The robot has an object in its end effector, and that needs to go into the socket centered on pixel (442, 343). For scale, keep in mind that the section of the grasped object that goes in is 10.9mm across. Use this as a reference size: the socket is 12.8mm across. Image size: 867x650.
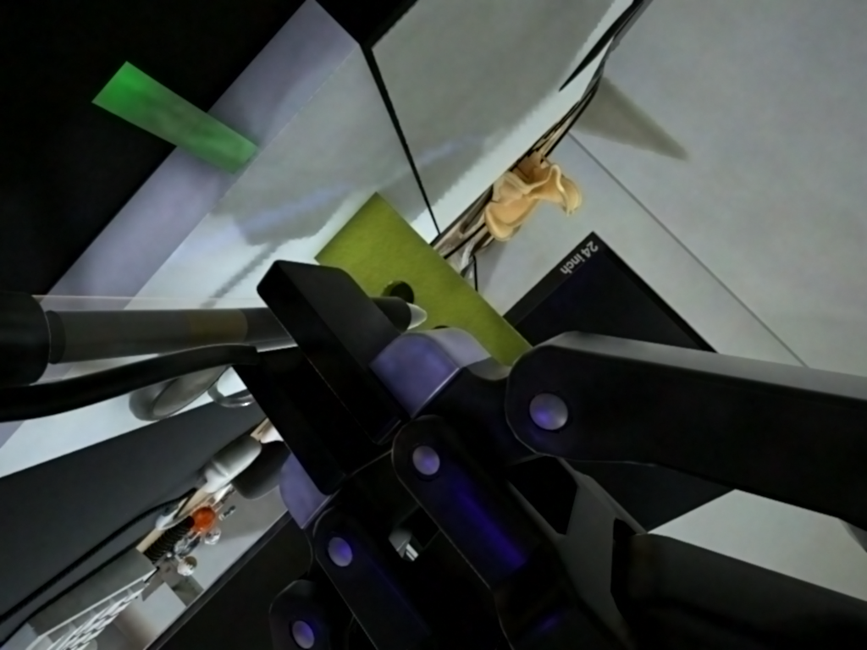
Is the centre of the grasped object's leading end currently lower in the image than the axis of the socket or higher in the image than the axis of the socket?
higher

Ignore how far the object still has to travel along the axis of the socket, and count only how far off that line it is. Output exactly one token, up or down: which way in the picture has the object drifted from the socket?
up

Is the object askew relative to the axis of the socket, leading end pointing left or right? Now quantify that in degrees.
right, 20 degrees

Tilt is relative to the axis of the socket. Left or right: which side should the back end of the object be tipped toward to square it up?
Right

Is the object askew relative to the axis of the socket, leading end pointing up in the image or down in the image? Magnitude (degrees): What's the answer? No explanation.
0 degrees

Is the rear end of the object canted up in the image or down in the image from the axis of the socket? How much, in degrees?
0 degrees

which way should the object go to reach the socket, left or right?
right

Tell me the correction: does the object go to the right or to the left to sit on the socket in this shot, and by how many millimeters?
To the right, 6 millimeters
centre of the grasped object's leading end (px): (422, 315)
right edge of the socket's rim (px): (459, 343)
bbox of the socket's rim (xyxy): [424, 325, 459, 360]
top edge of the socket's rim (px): (442, 325)
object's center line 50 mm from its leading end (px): (321, 321)
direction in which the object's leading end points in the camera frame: [0.42, -0.04, 0.91]
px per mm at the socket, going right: 2.7
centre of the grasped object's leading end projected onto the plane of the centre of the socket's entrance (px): (426, 314)
